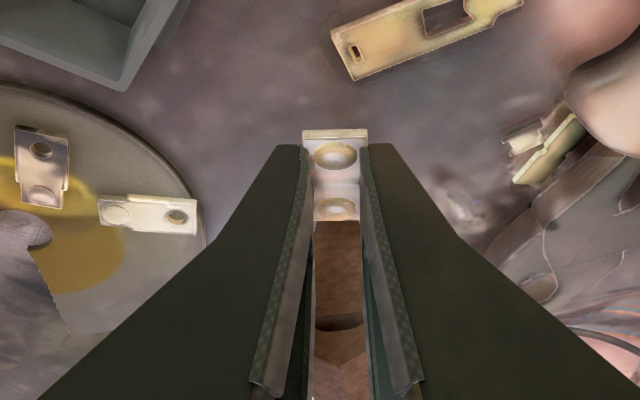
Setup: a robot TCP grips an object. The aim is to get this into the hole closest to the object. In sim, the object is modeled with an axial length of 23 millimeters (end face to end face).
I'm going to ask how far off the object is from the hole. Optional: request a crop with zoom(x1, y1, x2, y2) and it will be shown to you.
zoom(170, 60, 510, 400)
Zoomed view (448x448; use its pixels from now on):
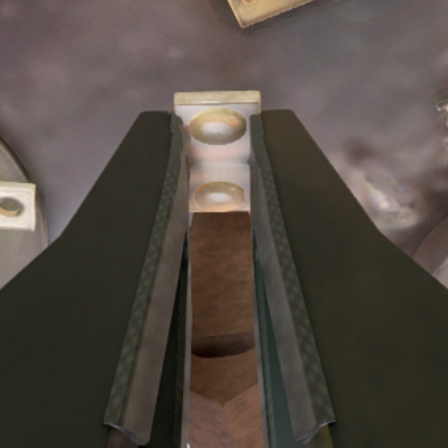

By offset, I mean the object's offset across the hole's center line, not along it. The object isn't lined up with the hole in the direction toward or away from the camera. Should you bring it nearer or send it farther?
Nearer

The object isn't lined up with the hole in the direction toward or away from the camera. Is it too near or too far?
Too far

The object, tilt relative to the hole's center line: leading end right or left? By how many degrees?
Left, 6°

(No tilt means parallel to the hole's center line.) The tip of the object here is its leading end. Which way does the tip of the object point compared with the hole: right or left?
Left

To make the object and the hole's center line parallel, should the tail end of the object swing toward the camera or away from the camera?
Away

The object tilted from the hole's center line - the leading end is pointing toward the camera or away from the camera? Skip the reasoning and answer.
Away

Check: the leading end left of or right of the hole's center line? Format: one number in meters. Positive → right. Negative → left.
+0.0047

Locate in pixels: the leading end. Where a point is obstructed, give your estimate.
(219, 210)

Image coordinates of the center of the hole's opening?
(222, 345)

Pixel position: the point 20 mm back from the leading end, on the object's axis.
(217, 118)

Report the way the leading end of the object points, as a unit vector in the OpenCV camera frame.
[0.03, 0.55, 0.84]

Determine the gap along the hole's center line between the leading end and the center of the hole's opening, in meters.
0.0249 m

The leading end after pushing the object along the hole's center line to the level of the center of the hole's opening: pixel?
(248, 321)
